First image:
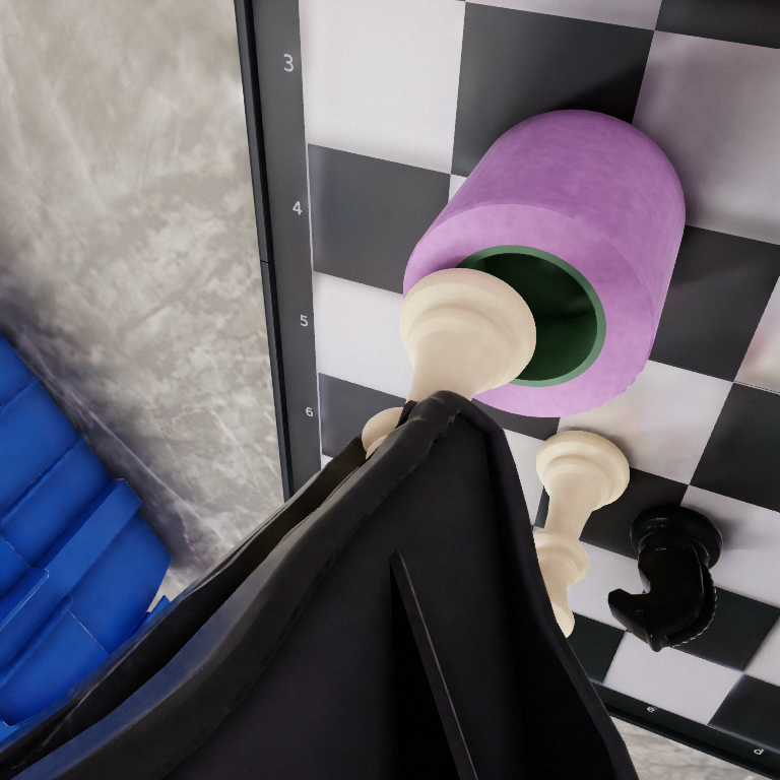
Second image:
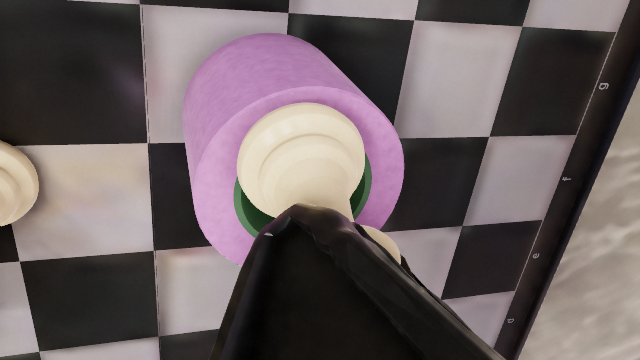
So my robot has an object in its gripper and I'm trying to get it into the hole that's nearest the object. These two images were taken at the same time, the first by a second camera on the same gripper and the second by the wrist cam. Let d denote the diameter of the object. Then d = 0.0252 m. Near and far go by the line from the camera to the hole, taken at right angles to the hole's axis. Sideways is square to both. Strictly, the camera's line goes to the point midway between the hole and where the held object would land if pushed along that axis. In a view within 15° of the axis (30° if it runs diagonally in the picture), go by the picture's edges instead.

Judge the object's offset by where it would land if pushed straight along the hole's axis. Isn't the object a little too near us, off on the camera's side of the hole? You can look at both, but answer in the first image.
No
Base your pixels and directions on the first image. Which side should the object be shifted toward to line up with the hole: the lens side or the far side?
the lens side
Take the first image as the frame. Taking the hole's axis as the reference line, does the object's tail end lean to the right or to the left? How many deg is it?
4° right
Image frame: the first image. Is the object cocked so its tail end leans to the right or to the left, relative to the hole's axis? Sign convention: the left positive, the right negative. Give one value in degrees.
-4
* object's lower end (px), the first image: [469, 323]
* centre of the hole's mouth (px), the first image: [520, 320]
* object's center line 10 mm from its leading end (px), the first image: [454, 358]
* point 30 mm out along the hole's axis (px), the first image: [466, 428]
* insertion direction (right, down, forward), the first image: [0.39, -0.61, 0.69]
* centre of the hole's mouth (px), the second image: [305, 191]
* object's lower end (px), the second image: [299, 158]
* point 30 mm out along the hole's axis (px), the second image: [352, 285]
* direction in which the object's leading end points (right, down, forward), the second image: [-0.23, -0.55, 0.80]
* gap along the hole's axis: 1.7 mm
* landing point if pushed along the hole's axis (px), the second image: [297, 154]
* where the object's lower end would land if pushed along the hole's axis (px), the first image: [472, 318]
